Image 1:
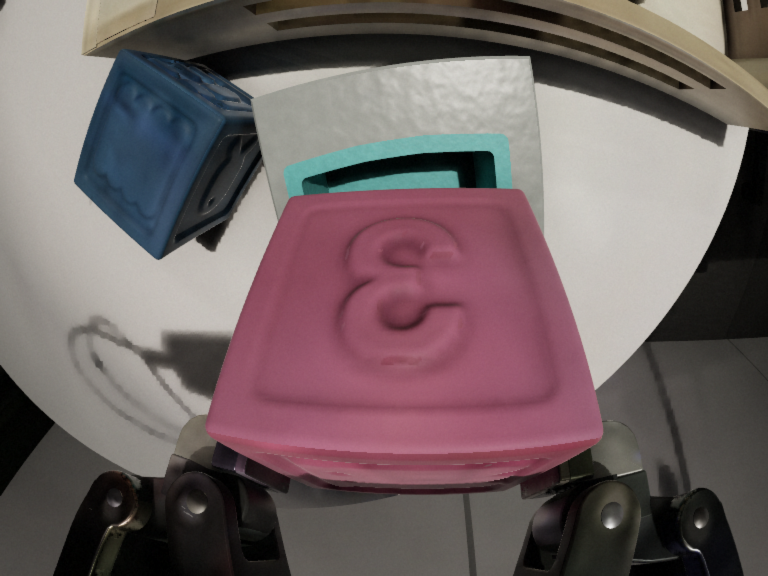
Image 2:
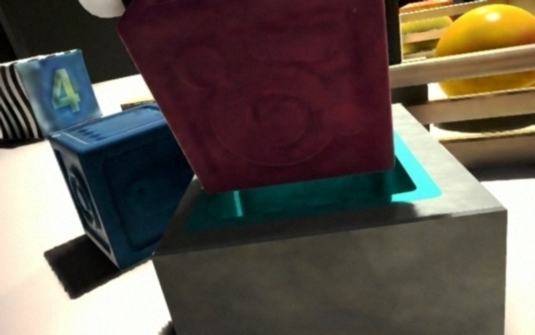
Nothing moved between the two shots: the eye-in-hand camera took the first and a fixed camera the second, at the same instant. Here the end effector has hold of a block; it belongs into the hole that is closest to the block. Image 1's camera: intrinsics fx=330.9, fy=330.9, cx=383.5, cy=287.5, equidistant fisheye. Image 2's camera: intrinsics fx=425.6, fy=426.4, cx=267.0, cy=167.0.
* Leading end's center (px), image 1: (409, 270)

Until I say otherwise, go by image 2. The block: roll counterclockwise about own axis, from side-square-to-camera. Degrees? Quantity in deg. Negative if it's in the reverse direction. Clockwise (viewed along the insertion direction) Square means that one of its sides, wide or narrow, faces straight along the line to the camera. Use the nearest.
-10
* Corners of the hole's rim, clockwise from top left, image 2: (231, 148), (376, 125), (419, 191), (203, 221)

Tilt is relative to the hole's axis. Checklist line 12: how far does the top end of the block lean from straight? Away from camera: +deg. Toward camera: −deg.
-23°

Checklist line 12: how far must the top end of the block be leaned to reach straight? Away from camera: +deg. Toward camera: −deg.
23°
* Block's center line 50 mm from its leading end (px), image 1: (405, 465)
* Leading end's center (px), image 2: (297, 123)
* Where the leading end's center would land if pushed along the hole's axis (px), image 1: (408, 252)
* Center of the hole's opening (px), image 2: (304, 165)

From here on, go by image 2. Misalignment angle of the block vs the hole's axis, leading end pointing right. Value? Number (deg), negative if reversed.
5

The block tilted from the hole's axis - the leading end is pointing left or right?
Right
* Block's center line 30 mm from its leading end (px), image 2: (273, 37)
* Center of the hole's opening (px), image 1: (409, 252)

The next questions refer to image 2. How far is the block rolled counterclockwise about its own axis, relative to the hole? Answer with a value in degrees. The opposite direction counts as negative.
-6

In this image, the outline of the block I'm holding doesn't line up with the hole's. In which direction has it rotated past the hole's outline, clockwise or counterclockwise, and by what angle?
Clockwise, 6°.
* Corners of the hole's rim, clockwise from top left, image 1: (299, 174), (492, 146), (500, 321), (340, 340)
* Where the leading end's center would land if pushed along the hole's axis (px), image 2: (303, 165)

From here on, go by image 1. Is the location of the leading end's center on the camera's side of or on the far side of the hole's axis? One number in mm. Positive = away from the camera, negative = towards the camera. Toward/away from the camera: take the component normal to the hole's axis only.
-0.2

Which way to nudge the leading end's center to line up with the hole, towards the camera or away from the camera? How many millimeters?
Away, 0.2 mm
